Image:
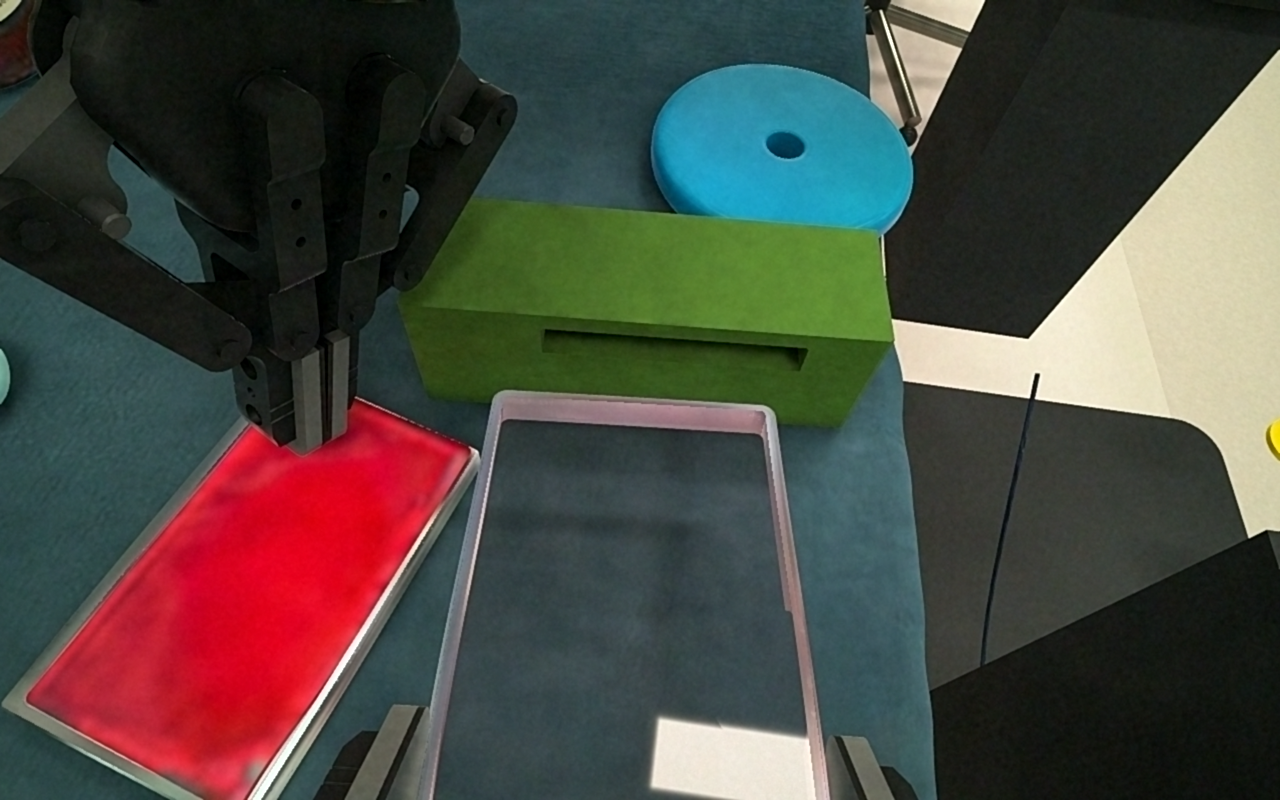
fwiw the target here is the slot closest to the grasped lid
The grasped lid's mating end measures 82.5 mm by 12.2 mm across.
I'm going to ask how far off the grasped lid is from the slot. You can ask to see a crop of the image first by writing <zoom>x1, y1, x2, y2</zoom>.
<zoom>330, 50, 1080, 800</zoom>
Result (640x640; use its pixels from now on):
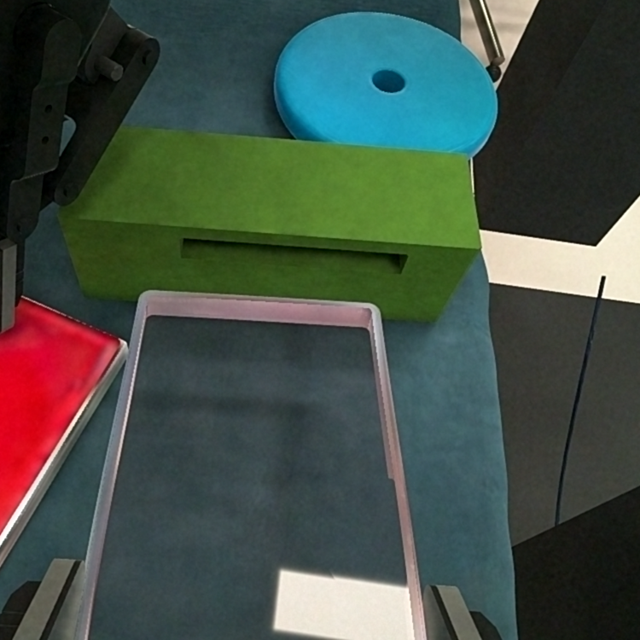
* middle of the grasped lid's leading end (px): [259, 305]
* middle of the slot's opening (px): [293, 256]
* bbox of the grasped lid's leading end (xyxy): [143, 287, 376, 323]
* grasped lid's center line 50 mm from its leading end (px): [256, 431]
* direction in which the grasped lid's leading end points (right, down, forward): [0.02, -0.74, 0.67]

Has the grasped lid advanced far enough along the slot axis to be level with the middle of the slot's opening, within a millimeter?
no
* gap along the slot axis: 22.1 mm
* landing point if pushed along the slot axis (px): [262, 254]
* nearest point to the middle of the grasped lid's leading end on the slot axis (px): [292, 308]

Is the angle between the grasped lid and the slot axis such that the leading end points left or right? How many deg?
left, 1.4 degrees

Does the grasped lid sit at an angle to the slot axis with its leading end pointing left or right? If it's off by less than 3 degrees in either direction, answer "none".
none

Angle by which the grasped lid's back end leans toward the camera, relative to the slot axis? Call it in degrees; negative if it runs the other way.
11.1
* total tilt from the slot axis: 11.1 degrees
